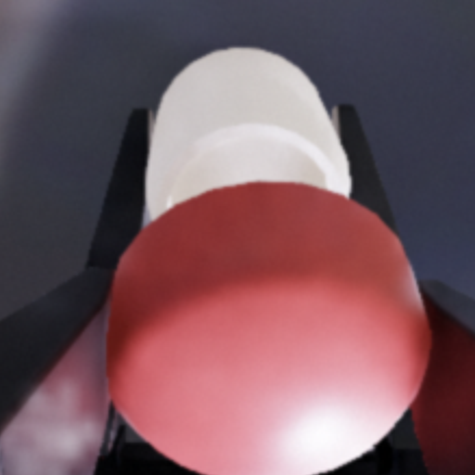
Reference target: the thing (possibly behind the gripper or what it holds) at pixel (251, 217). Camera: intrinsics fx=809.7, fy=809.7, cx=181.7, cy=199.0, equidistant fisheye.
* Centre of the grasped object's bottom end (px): [262, 308]
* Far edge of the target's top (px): [261, 303]
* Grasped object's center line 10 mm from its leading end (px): [267, 361]
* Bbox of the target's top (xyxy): [156, 125, 345, 302]
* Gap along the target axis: 3.43 cm
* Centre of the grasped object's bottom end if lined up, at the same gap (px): [261, 307]
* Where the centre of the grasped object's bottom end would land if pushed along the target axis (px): [252, 218]
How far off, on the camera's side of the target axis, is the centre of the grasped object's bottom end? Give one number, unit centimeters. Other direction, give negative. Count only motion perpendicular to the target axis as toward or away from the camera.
-0.02
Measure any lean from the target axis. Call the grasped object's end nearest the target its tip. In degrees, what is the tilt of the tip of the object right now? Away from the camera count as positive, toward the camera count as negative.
-14.5°
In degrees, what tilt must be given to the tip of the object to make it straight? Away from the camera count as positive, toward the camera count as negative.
+14.5°
